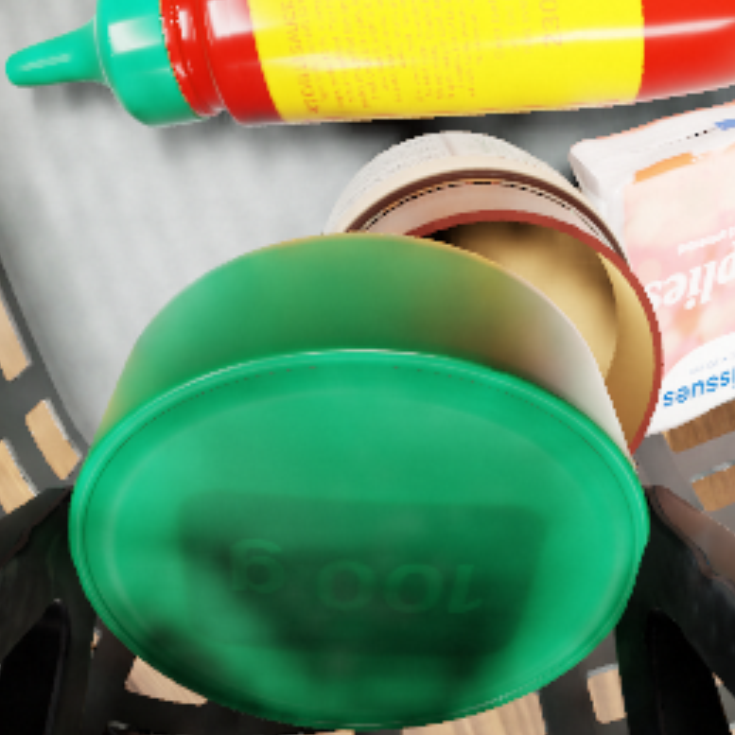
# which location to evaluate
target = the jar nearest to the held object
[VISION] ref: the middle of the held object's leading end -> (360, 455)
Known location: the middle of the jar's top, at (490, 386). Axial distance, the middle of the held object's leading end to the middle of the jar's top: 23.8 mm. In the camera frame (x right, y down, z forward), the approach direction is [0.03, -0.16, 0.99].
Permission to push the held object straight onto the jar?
Not yet. Swing the held object's back end 11.8° toward the viewer, pivoting on its leading end. Move the held object 20.3 mm to the right and 3.2 mm away from the viewer. Then slide it straight on.
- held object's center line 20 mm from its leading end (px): (358, 564)
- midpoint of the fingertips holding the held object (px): (357, 536)
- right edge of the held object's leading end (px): (607, 422)
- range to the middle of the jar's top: 13.6 cm
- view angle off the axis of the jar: 25.3°
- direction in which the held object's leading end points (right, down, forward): [0.02, -0.36, 0.93]
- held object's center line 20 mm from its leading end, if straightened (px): (356, 538)
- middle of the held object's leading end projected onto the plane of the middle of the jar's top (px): (364, 384)
